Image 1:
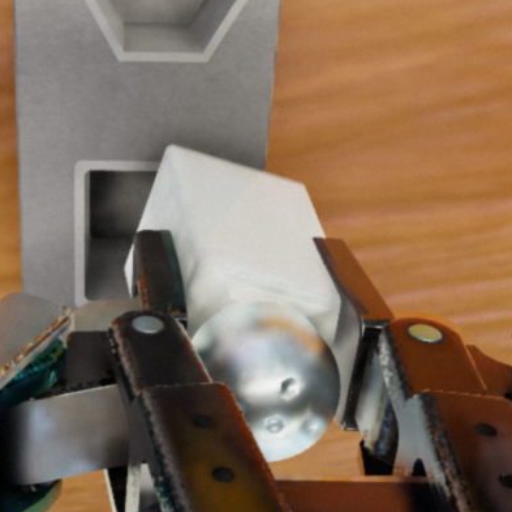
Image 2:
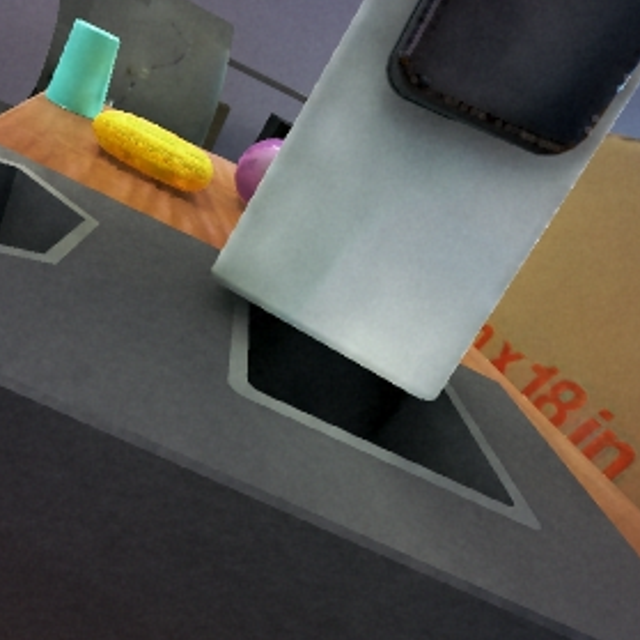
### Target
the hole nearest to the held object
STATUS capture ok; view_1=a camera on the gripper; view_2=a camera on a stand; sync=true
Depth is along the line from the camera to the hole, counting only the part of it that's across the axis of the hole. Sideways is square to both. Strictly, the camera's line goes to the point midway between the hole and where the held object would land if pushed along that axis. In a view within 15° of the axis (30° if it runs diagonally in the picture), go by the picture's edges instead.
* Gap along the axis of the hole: 2.4 mm
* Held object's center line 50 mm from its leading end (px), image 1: (244, 330)

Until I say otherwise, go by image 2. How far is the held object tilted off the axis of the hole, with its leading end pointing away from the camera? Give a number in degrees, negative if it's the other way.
-1
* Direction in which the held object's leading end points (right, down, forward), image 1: [-0.01, -0.39, 0.92]
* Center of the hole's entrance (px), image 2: (357, 371)

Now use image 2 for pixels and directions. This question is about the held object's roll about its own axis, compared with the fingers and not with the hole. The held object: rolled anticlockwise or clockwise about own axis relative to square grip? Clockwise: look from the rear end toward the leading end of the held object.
Clockwise
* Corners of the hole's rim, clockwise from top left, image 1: (84, 169), (232, 172), (222, 303), (84, 300)

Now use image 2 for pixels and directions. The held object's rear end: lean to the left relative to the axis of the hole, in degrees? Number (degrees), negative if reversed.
1
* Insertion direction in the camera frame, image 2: [-0.41, 0.82, 0.40]
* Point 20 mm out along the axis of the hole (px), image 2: (441, 252)
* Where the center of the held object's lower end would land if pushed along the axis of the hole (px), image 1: (211, 223)
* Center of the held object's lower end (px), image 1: (212, 227)
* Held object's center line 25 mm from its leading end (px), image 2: (412, 167)

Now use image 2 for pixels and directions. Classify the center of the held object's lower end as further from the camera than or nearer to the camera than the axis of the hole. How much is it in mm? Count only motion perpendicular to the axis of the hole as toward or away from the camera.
Further, 11.0 mm

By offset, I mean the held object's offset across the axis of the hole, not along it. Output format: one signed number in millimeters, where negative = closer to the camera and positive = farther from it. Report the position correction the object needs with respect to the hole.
-11.0
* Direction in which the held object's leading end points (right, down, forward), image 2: [-0.40, 0.83, 0.39]
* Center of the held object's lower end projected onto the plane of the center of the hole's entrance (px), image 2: (320, 319)

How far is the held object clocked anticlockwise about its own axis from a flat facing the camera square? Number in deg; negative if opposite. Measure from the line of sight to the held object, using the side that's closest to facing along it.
2

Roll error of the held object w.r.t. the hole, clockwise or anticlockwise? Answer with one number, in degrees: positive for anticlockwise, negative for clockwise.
-16
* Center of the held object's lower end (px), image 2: (327, 308)
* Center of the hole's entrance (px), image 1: (155, 238)
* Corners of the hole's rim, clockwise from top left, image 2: (249, 277), (427, 361), (519, 511), (247, 386)
